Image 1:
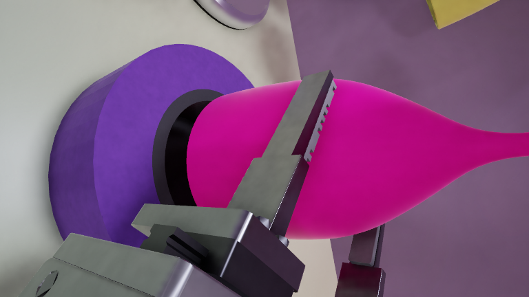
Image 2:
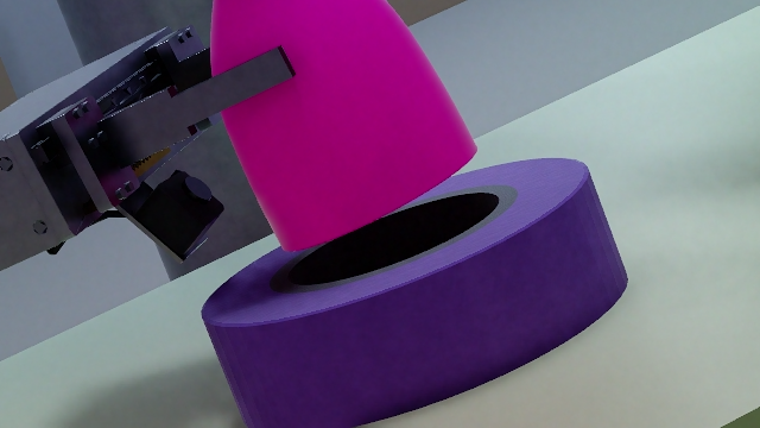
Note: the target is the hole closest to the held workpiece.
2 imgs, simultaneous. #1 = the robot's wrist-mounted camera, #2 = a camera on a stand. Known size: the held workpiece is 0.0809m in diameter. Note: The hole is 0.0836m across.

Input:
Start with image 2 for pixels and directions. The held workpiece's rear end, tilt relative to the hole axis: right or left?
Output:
Left

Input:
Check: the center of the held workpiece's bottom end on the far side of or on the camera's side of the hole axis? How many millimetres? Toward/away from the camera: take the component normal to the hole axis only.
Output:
0.9 mm to the camera's side

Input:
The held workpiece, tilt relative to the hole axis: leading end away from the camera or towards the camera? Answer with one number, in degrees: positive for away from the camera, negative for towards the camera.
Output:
-3

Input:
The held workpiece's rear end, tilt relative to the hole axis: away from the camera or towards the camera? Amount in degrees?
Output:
3° away

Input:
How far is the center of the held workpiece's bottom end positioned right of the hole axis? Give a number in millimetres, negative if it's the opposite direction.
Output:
0.8
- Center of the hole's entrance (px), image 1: [222, 167]
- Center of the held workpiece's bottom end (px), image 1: [242, 163]
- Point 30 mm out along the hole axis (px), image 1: [262, 160]
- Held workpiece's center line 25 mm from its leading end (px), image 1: [277, 160]
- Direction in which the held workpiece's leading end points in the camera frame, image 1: [-0.78, 0.08, 0.63]
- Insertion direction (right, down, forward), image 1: [-0.81, 0.17, 0.56]
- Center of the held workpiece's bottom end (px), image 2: [380, 199]
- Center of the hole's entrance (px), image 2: [393, 238]
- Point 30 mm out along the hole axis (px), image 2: [364, 163]
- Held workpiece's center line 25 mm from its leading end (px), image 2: [349, 139]
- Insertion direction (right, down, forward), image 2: [0.35, 0.91, 0.20]
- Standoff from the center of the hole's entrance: 15.5 mm
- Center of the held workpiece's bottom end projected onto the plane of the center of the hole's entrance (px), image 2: [395, 237]
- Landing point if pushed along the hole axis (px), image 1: [223, 166]

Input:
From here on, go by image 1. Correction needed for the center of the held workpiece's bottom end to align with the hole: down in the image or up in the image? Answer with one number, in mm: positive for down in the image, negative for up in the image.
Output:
0.4
